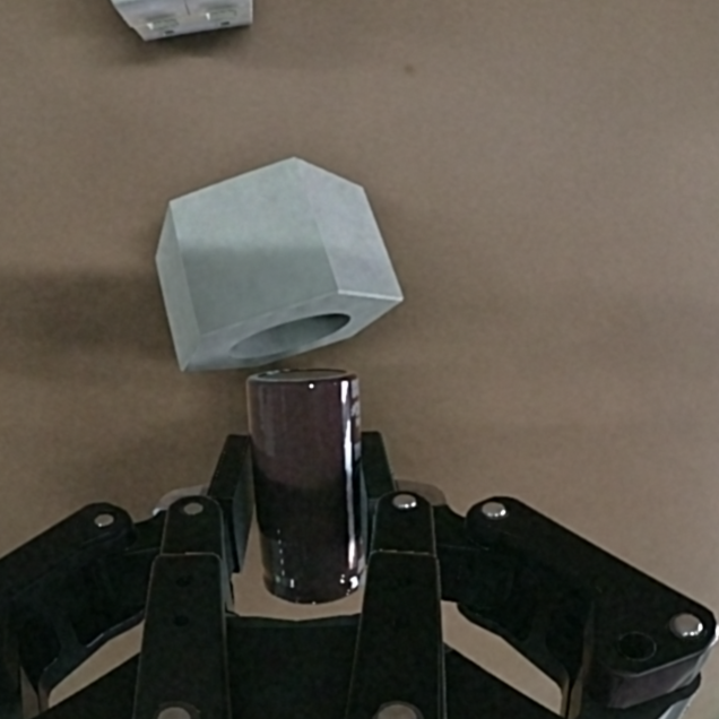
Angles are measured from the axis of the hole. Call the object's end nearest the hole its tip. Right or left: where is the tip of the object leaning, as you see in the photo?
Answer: right
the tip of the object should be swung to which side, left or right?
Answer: left
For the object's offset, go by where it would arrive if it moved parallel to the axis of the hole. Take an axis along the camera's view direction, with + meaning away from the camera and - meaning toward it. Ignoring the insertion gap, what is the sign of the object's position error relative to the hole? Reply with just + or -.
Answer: +
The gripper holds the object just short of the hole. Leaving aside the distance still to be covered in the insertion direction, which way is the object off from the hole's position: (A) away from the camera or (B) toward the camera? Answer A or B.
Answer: A
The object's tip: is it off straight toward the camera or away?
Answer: Toward, by 14°.
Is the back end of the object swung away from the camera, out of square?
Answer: Yes
